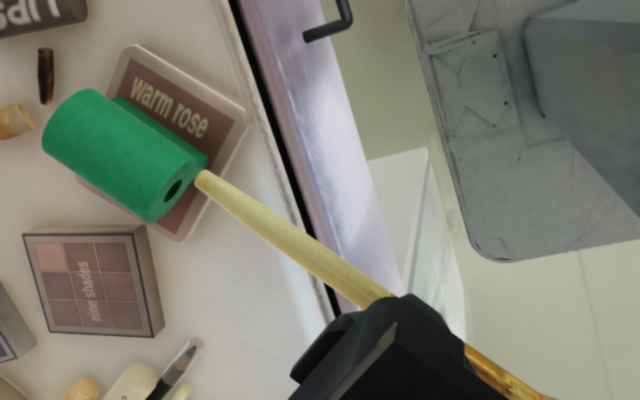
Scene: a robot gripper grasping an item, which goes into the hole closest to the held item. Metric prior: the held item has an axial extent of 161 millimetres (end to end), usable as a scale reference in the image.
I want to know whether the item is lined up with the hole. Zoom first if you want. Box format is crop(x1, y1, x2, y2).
crop(140, 80, 280, 220)
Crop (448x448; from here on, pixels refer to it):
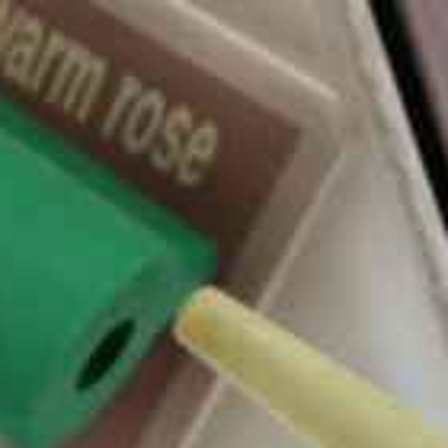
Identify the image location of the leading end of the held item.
(187, 307)
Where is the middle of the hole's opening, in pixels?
(106, 355)
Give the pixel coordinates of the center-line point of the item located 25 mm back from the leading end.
(372, 433)
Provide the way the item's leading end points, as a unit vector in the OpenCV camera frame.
[-0.83, -0.56, 0.00]
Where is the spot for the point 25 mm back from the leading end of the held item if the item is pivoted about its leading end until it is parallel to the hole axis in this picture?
(371, 434)
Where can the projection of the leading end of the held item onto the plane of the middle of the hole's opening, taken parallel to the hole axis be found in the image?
(148, 280)
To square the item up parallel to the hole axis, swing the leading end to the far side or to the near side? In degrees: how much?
0°
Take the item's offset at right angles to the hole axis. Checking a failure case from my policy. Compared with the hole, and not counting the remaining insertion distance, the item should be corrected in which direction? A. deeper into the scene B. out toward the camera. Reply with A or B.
A
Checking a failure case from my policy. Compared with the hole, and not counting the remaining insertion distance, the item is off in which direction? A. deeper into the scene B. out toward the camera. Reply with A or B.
B
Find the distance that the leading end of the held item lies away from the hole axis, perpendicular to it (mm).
10.5 mm
